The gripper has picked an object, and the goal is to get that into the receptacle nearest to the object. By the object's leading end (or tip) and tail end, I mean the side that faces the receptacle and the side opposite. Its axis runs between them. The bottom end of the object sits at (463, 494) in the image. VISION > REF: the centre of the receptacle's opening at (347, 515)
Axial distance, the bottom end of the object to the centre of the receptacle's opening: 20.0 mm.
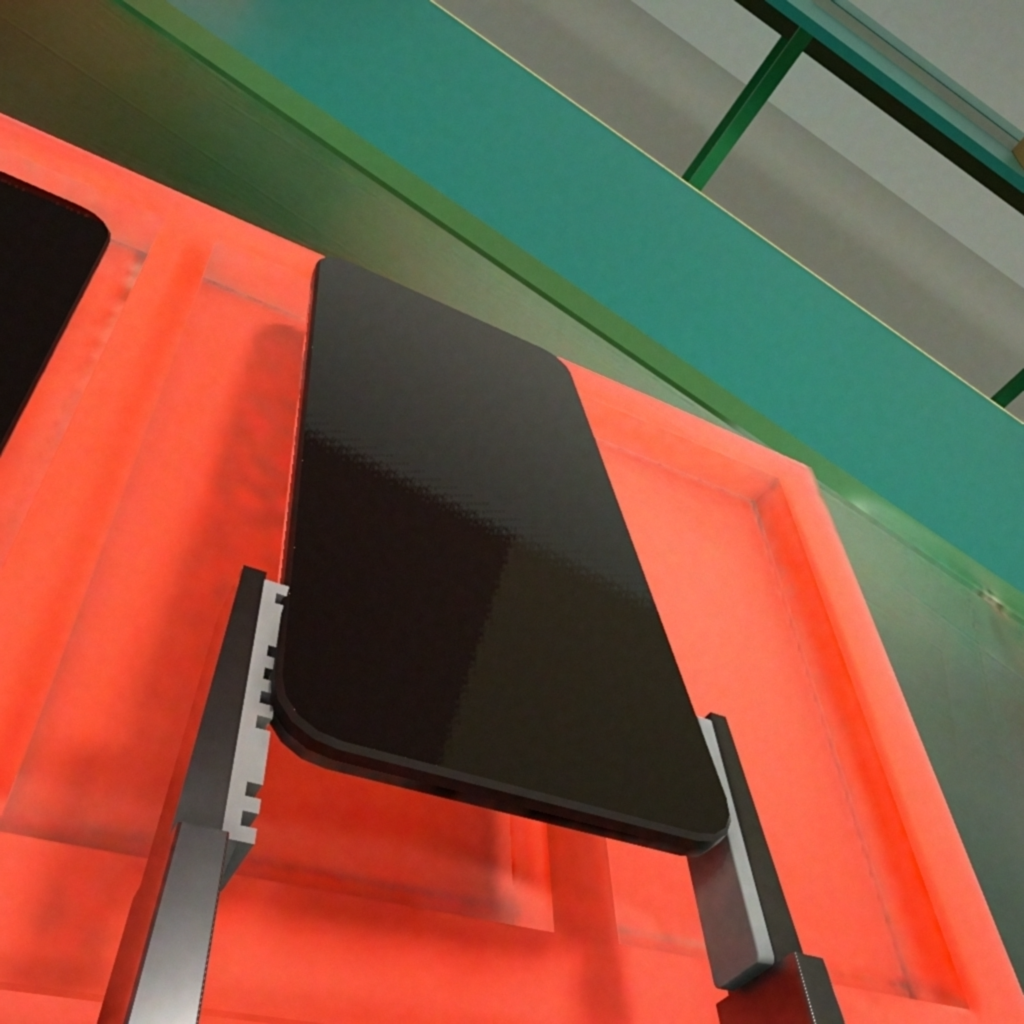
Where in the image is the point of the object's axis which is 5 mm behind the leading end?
(474, 476)

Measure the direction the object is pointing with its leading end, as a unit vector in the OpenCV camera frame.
[-0.47, 0.75, 0.46]

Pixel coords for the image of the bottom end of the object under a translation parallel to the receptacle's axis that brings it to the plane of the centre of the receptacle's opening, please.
(421, 552)

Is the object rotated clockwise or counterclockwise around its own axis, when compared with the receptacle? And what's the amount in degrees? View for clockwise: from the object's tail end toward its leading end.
0°

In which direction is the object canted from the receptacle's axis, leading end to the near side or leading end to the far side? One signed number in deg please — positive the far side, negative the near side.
-8

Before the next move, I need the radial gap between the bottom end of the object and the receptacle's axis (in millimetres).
18.5 mm
